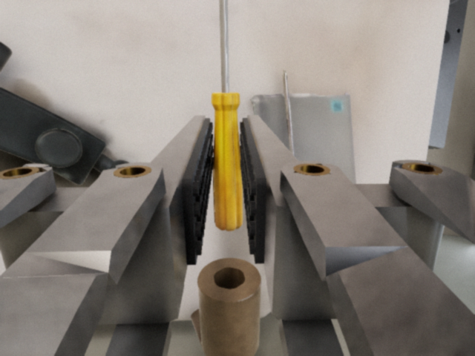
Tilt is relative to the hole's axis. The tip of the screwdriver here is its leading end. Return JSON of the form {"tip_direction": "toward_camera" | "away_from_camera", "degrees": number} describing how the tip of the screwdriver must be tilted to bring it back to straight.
{"tip_direction": "away_from_camera", "degrees": 6}
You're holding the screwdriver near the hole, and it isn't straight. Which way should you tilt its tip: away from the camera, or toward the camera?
away
